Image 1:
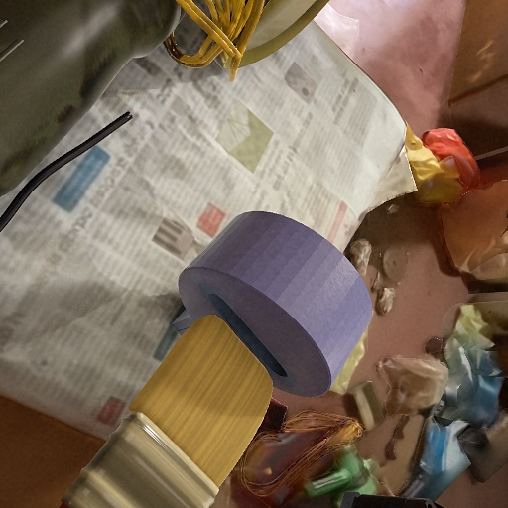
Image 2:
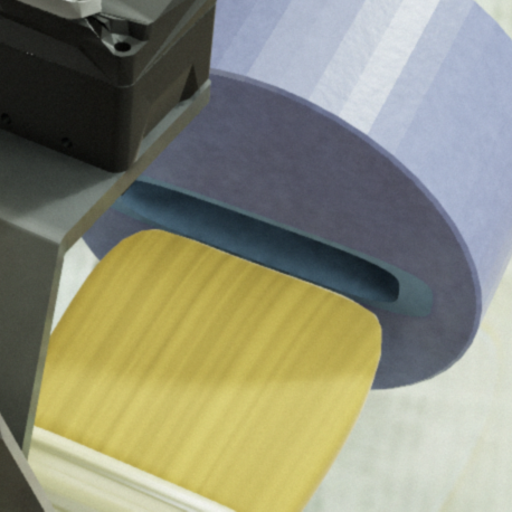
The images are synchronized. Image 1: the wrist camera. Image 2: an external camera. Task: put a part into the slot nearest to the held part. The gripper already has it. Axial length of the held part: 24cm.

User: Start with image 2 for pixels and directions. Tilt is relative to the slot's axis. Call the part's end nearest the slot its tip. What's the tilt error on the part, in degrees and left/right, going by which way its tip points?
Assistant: 3° right
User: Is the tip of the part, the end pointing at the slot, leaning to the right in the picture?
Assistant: Yes
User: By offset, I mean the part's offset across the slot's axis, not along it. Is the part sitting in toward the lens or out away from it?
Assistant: out
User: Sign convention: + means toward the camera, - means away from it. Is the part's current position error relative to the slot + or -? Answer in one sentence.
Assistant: The error is -.
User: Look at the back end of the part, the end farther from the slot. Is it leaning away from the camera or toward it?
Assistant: Toward it
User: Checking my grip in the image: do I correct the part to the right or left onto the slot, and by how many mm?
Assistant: Left, 5 mm
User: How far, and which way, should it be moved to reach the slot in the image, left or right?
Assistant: 5 mm left
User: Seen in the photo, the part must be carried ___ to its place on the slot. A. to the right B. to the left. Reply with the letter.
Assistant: B
